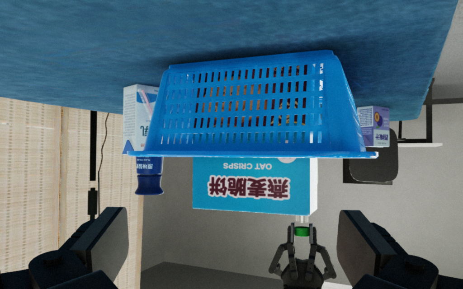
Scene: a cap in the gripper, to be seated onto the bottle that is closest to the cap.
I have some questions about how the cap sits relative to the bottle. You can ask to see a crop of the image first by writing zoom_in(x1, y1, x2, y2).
zoom_in(240, 180, 340, 280)
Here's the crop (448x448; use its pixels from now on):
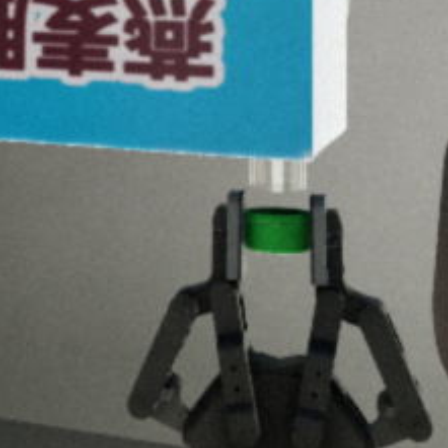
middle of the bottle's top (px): (277,187)
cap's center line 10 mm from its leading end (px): (277,233)
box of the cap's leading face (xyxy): [243, 207, 312, 215]
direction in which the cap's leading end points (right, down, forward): [0.01, -0.99, 0.10]
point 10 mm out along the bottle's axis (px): (277,209)
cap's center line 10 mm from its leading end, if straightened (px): (277,233)
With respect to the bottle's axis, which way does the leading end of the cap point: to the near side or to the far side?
far side
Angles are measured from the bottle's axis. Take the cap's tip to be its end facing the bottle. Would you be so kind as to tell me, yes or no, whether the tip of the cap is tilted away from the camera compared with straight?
Yes
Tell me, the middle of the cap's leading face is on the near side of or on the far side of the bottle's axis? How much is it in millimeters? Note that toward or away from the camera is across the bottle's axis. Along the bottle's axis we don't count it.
Hard to tell from this view: somewhere between 12 mm to the near side and 9 mm to the far side. A closer look or another angle would help.
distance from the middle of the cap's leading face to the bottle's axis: 2 mm
